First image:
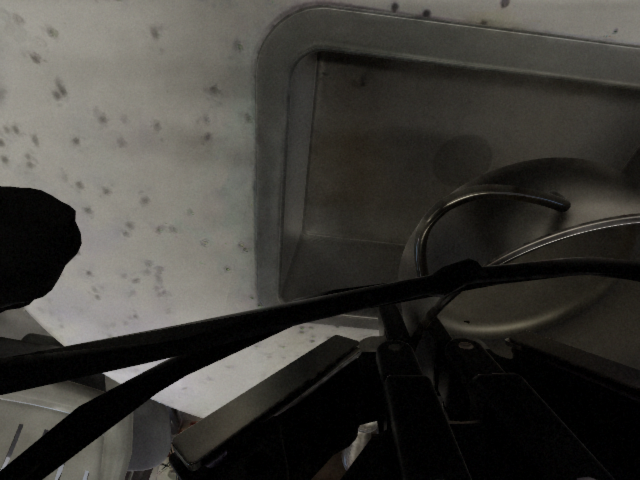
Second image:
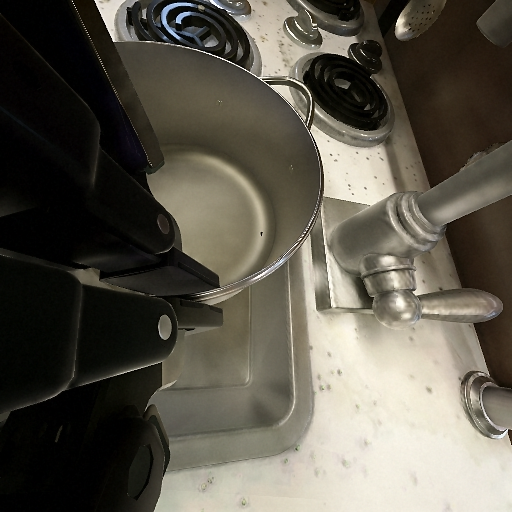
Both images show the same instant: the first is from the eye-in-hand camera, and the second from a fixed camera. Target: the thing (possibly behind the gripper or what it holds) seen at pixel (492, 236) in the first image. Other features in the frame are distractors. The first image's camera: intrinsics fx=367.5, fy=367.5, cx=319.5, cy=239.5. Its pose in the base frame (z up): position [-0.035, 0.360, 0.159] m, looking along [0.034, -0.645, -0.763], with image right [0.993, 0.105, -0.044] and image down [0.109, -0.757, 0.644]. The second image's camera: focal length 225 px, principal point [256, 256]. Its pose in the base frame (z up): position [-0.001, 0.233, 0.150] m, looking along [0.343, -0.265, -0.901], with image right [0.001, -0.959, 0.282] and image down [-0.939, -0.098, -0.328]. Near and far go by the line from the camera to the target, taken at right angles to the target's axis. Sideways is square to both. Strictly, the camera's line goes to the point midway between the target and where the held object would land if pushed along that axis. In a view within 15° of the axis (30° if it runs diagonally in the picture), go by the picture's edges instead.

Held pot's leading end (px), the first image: [509, 256]
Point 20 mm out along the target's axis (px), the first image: [505, 261]
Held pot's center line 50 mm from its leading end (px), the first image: [559, 332]
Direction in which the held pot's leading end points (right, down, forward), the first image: [0.00, -0.59, 0.81]
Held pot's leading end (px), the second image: [186, 219]
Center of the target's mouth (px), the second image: [178, 235]
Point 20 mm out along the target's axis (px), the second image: [177, 222]
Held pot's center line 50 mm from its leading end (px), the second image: [178, 162]
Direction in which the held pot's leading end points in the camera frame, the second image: [-0.21, 0.37, 0.91]
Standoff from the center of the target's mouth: 10.0 mm
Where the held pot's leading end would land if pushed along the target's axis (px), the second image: [186, 226]
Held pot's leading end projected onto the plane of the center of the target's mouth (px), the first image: [503, 243]

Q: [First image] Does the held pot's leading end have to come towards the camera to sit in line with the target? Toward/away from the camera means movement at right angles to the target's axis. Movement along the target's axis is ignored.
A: Yes

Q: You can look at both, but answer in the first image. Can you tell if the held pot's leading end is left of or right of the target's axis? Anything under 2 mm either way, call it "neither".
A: Right

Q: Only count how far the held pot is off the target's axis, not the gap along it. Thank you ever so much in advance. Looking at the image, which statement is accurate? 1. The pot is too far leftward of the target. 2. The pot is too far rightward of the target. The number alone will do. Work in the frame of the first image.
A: 2

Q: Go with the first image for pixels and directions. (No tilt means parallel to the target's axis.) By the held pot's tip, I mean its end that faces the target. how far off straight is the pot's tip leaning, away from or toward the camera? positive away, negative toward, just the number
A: +2°

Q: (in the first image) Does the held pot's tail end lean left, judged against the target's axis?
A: No

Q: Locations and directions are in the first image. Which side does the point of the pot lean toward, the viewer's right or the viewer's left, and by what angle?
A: The viewer's left, 4°
